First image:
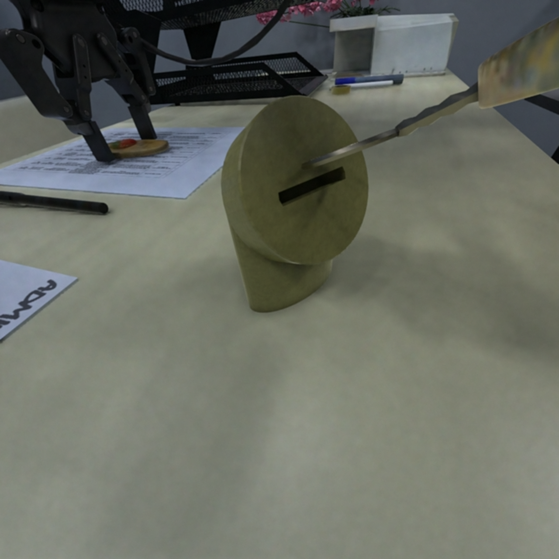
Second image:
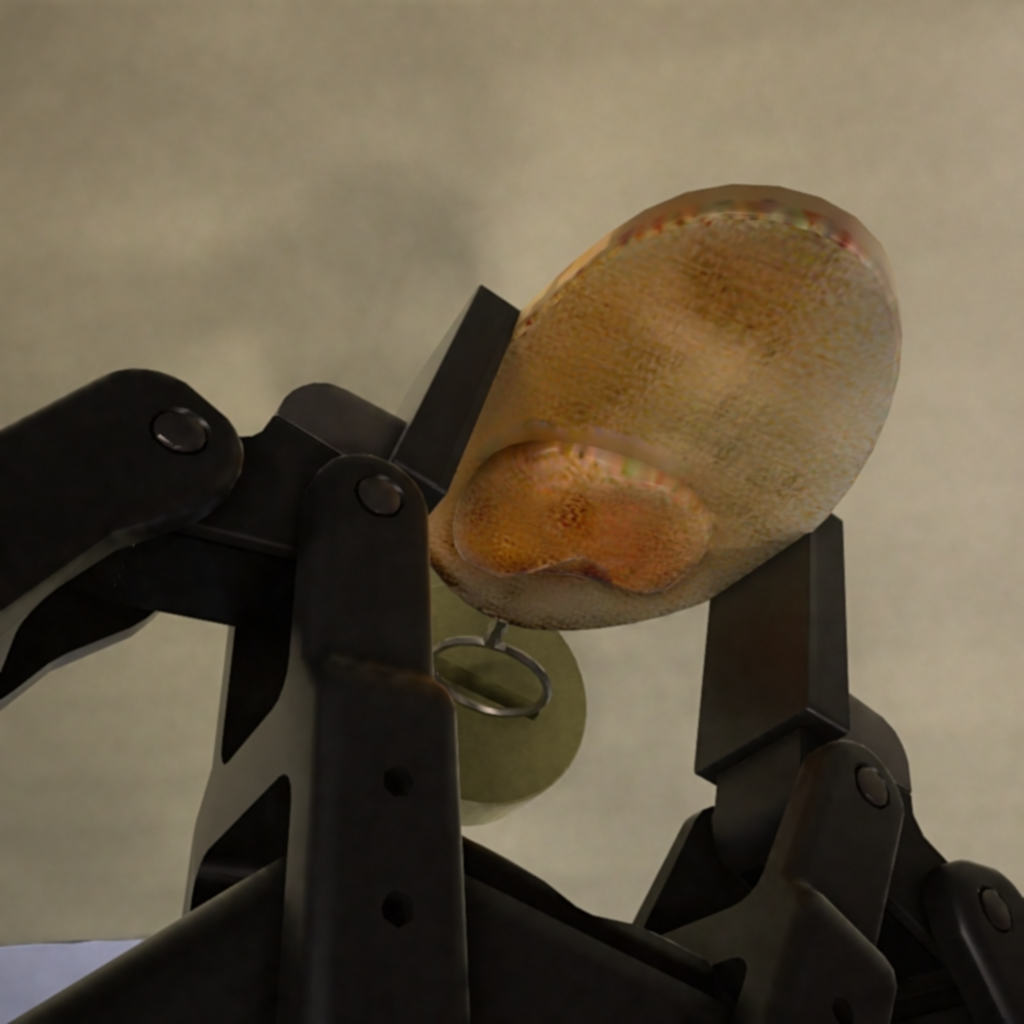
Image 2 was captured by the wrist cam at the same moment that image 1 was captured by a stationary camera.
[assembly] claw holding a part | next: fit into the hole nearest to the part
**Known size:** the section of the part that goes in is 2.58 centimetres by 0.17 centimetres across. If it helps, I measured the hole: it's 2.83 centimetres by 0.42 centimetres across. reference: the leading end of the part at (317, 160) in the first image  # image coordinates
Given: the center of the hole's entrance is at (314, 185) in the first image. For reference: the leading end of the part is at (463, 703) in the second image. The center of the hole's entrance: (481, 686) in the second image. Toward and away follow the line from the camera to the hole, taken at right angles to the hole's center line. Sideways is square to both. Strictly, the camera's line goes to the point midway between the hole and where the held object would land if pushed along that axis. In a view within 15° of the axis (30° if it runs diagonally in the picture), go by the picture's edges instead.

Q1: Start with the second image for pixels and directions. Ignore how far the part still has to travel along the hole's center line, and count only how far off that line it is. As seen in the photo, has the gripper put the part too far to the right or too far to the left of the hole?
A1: It has put it too far to the left.
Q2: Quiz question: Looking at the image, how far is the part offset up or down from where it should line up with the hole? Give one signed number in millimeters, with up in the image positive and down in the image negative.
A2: -5.2 mm
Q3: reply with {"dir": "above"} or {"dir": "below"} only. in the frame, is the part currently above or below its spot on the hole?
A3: {"dir": "below"}
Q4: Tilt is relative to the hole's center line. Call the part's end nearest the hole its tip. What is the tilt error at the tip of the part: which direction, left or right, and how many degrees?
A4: Left, 3°
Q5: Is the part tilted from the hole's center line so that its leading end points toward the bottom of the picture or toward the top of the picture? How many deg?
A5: Down, 3°
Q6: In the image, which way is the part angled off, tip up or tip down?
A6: Tip down
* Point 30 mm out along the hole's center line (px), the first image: (402, 155)
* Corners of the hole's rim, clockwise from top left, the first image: (276, 193), (343, 165), (346, 178), (281, 207)
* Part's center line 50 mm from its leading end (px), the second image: (575, 588)
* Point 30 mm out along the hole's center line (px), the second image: (535, 627)
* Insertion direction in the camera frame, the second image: [-0.37, 0.51, 0.77]
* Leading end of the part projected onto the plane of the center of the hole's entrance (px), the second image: (460, 706)
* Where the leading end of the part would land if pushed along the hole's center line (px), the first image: (314, 162)
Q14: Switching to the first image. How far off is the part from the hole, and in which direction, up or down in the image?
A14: 6.3 mm up
